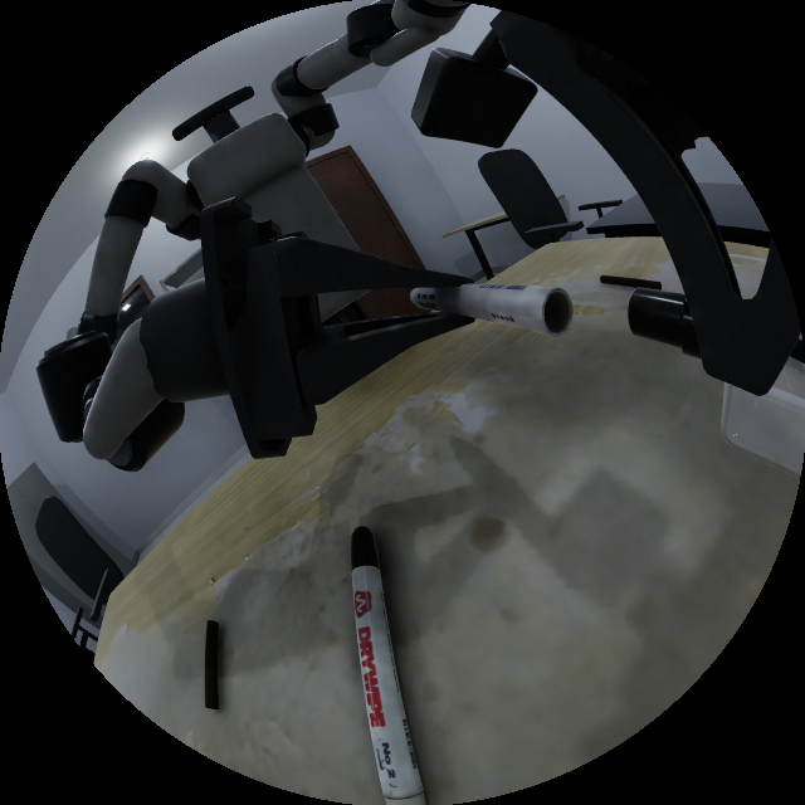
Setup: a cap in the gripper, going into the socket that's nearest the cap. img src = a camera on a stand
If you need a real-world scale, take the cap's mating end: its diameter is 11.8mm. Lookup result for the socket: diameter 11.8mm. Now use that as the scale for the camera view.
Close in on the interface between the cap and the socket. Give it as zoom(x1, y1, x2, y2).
zoom(520, 190, 770, 440)
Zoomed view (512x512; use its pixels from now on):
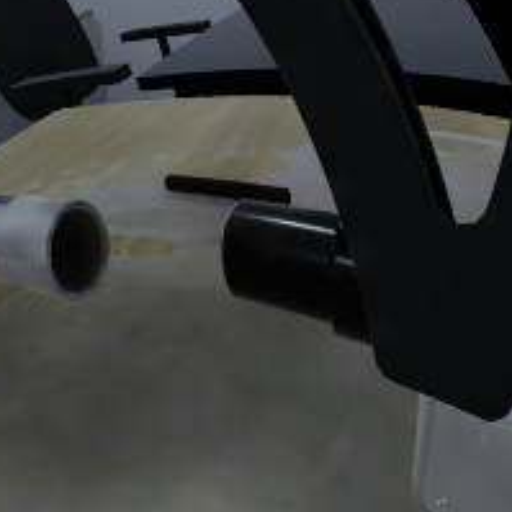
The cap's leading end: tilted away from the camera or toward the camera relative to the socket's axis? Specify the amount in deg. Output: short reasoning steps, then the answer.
If it were straight, the cap would be seen about 65° from end-on
It's seen about 65° from end-on
Its back end leans 65 - 65 = 0°
=> 0°
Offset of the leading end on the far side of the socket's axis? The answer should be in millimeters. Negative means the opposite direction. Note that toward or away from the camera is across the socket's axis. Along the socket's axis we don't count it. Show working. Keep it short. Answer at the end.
Leading end at (240, 249), socket at (80, 251)
Gap along the axis ≈ 22.1 mm
Pushed straight in, it lands at (105, 224)
Its miss has a component of 22.9 px away from the camera
Scale that way ≈ 4.38 px/mm
Offset = 22.9 / 4.38 = 5.2 mm
=> +5.2
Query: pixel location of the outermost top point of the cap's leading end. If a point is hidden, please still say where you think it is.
(244, 199)
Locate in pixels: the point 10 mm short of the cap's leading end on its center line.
(314, 264)
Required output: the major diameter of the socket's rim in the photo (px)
87 px
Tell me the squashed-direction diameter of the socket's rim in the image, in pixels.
55 px
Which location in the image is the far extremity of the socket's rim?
(106, 254)
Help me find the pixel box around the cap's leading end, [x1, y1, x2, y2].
[219, 199, 259, 298]
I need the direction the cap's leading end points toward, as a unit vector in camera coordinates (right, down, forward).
[-0.30, -0.34, 0.89]
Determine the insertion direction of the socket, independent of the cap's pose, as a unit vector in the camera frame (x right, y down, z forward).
[-0.31, -0.37, 0.88]
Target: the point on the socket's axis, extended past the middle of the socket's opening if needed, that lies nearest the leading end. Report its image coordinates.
(218, 281)
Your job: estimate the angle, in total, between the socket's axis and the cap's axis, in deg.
2°
